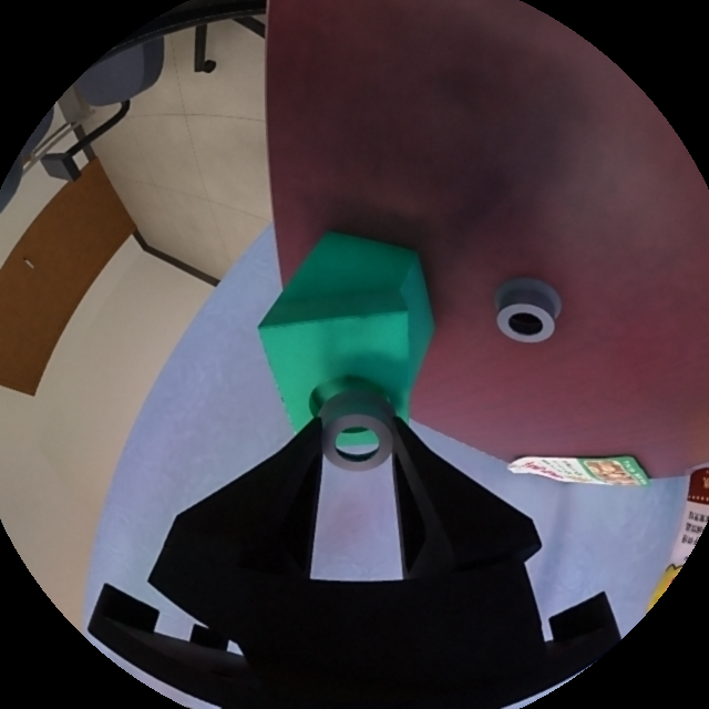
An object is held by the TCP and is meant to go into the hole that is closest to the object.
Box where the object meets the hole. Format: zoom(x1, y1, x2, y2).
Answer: zoom(290, 340, 440, 490)
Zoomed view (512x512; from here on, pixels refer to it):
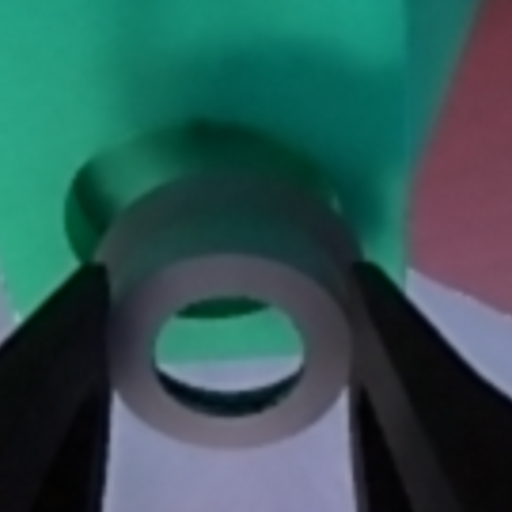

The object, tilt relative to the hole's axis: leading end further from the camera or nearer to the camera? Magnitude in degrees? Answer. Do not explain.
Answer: 15.0 deg further

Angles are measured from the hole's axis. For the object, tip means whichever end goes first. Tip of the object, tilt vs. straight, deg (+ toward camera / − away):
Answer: -15.0°

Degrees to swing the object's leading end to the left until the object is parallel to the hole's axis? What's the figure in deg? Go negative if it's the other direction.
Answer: 0.4

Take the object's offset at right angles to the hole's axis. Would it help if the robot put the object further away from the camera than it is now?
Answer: No

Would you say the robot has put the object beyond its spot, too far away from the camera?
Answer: Yes

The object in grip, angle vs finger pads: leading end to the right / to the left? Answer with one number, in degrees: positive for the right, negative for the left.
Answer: -0.5

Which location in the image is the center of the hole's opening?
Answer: [201, 229]

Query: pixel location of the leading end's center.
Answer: [229, 293]

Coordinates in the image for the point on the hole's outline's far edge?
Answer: [200, 319]

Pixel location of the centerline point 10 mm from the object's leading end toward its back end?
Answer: [229, 335]

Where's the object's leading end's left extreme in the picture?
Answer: [90, 288]

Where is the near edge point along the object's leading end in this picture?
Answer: [234, 168]

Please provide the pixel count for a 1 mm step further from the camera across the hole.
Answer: 5.1

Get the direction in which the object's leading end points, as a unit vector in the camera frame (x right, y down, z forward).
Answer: [0.02, -0.31, 0.95]

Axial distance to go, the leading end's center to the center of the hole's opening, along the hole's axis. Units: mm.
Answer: 8 mm

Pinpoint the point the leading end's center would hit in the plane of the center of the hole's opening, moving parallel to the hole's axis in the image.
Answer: [229, 253]

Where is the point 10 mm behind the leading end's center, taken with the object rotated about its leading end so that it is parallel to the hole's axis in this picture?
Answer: [229, 350]
